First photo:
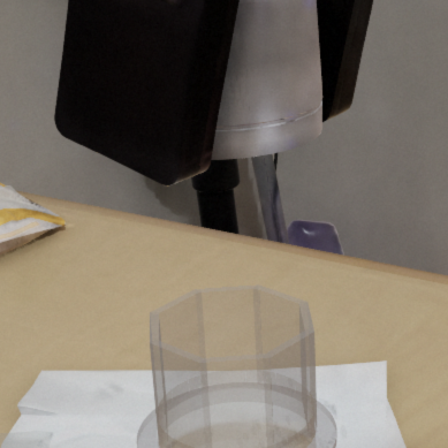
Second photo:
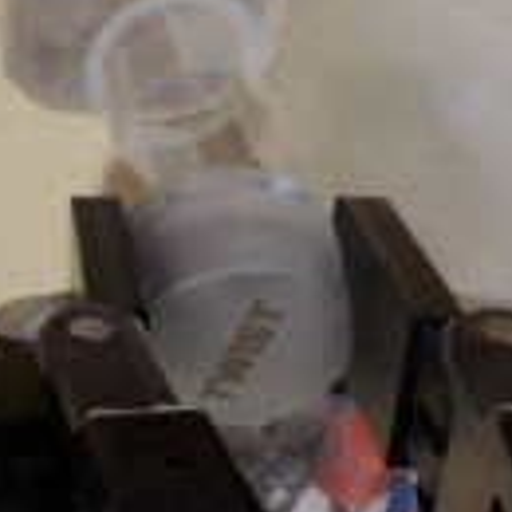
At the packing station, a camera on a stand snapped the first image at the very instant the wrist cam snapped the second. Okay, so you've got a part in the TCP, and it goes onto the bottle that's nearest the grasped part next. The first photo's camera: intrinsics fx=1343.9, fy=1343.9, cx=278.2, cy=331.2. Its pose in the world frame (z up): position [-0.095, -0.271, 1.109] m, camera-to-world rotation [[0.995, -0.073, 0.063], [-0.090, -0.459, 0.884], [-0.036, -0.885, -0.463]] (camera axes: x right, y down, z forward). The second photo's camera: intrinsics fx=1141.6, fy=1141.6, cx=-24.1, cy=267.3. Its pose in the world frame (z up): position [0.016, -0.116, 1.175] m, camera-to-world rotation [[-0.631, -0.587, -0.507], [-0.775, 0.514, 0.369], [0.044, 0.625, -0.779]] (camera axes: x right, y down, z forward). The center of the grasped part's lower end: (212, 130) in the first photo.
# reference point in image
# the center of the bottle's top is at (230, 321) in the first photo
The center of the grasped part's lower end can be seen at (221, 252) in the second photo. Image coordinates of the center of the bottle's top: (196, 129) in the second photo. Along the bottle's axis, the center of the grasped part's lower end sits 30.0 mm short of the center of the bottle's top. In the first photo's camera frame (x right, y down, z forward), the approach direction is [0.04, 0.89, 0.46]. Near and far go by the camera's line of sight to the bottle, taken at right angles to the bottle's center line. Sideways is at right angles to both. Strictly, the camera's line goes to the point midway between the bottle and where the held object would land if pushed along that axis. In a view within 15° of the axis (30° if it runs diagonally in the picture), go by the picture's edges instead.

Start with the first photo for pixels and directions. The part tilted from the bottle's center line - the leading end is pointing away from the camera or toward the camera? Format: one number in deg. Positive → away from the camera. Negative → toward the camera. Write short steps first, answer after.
Leading end at (212, 130)
10 mm back along its center line: (210, 61)
If it were straight, that would be at (208, 63)
The difference has a component of 1.6 px away from the camera
At about 1.99 px/mm, that's 1.6 / 1.99 = 0.8 mm
Its rear end leans asin(0.8 / 10) = 5° that way, so its leading end points toward the camera
Final answer: -5

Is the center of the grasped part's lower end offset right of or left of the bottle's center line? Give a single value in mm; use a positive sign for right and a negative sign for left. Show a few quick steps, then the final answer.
Leading end at (212, 130), bottle at (230, 321)
Gap along the axis ≈ 30.0 mm
Pushed straight on, it lands at (224, 313)
Its miss has a component of 5.7 px left
Scale that way ≈ 6.45 px/mm
Offset = 5.7 / 6.45 = 0.9 mm
Final answer: -0.9

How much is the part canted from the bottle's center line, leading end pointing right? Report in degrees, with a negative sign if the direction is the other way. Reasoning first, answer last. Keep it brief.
Leading end at (212, 130)
10 mm back along its center line: (210, 61)
If it were straight, that would be at (208, 63)
The difference has a component of 1.6 px right
At about 7.02 px/mm, that's 1.6 / 7.02 = 0.2 mm
Its rear end leans asin(0.2 / 10) = 1° that way, so its leading end points left
Final answer: -1

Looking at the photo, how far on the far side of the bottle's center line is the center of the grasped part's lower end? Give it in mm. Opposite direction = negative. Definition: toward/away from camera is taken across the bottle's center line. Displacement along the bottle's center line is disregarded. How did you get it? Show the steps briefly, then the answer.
The first photo: leading end at (212, 130), bottle at (230, 321)
The second photo: leading end at (221, 252), bottle at (196, 129)
Let g be the gap along the axis, d the offset away from the first photo's camera, and s the offset to the right in the first photo
s ≈ -0.9 mm
In the first photo it looks 28.0 mm out along the axis: 0.89 g + 0.46 d = 28.0
In the second photo it looks -2.6 mm across the axis (right is positive): -0.97 d - 0.24 s = -2.6
Solving: g = 30.0 mm, d = 2.9 mm
Final answer: 2.9

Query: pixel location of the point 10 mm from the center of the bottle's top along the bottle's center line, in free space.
(226, 262)

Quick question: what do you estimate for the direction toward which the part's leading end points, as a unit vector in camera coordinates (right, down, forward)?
[0.02, 0.92, 0.39]

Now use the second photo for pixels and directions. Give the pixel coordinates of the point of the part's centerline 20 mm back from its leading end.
(241, 347)

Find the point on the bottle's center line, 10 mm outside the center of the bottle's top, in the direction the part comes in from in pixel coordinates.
(208, 162)

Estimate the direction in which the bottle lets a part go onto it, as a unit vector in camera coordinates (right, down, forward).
[-0.04, -0.63, 0.78]

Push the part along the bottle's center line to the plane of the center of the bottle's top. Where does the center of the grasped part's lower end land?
(184, 142)
